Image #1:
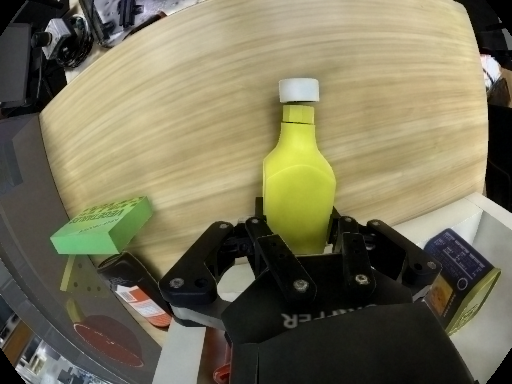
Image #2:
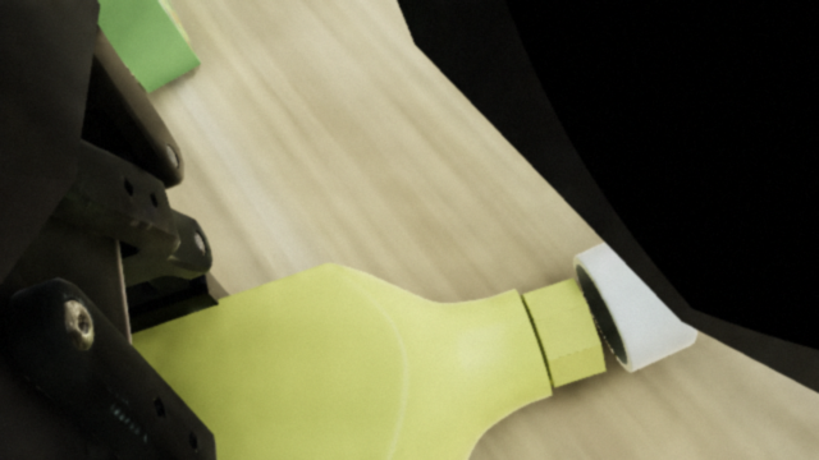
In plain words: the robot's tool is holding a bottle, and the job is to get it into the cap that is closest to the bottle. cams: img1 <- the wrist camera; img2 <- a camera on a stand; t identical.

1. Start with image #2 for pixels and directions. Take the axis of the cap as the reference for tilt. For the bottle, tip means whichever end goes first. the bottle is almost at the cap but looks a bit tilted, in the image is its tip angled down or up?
its tip is angled down.
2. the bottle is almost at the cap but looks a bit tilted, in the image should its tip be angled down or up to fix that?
its tip should be angled up.
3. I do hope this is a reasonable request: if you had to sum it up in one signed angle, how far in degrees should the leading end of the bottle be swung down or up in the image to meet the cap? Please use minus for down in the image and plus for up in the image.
+6.2°
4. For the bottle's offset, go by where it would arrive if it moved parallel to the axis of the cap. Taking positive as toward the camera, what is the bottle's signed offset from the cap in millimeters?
-2 mm
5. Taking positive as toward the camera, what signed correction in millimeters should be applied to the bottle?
+2 mm
